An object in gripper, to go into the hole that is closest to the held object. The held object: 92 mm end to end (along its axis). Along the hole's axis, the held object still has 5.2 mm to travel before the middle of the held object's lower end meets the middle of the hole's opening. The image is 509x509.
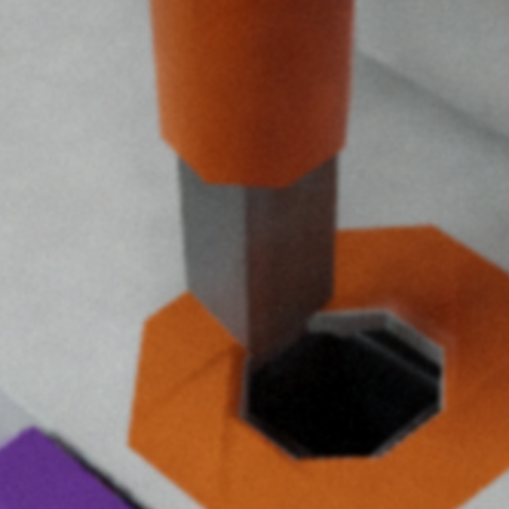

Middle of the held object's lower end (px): (260, 314)
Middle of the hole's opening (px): (340, 373)
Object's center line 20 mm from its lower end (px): (256, 136)
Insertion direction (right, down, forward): [0.19, 0.58, 0.79]
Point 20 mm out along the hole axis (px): (320, 171)
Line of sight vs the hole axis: 44 deg
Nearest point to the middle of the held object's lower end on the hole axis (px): (336, 325)
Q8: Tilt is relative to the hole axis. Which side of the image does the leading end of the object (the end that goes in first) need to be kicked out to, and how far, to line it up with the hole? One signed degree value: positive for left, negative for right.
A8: -4°
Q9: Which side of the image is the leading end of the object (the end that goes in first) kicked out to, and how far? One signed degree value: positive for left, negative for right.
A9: 4°
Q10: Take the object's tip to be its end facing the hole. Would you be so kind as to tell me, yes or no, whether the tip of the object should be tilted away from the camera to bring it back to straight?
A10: No
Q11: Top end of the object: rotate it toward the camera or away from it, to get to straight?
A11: Away
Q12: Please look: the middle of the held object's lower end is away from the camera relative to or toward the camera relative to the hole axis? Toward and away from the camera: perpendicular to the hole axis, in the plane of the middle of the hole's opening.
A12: Away
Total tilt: 11 deg
